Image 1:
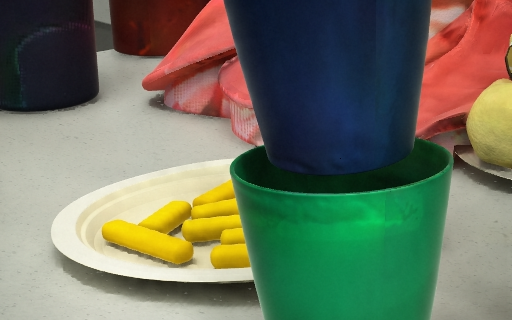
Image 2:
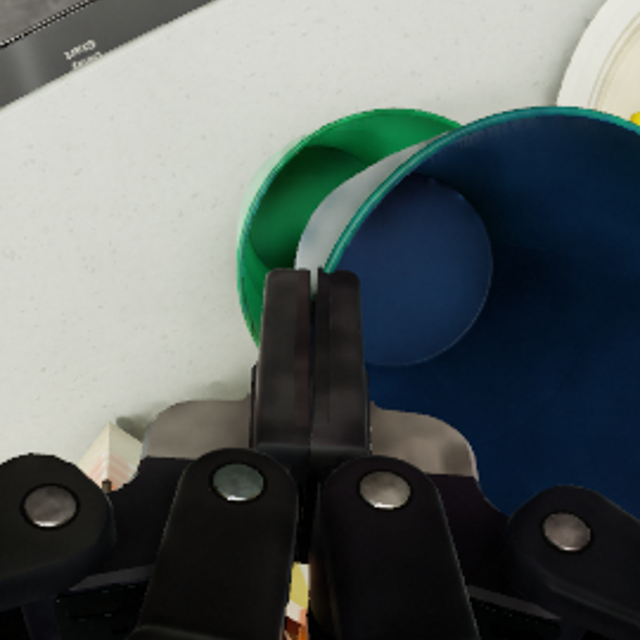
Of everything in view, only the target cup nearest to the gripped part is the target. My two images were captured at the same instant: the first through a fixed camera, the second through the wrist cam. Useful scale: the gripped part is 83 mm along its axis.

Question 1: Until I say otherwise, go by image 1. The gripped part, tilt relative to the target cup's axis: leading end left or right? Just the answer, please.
Right
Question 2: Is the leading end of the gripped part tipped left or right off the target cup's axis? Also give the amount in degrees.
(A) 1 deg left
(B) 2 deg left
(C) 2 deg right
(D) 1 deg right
C
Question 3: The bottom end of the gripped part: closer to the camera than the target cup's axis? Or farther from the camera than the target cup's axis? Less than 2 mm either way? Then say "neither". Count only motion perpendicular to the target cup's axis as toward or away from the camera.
neither
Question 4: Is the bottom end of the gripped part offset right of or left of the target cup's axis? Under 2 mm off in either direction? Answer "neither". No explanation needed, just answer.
neither
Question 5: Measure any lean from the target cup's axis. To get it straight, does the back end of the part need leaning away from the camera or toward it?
Away from the camera
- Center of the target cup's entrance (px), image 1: (341, 161)
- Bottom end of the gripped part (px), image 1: (340, 151)
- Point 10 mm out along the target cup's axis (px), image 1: (339, 133)
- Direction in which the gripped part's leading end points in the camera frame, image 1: [0.09, 0.94, 0.32]
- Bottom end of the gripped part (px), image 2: (397, 269)
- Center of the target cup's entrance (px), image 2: (394, 266)
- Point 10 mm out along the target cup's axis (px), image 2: (408, 275)
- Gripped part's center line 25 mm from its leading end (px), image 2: (431, 289)
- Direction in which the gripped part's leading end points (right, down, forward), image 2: [-0.28, -0.08, 0.96]
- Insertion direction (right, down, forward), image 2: [-0.32, -0.12, 0.94]
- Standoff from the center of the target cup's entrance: 4 mm
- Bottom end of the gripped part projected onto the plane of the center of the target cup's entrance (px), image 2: (393, 266)
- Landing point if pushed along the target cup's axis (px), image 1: (341, 161)
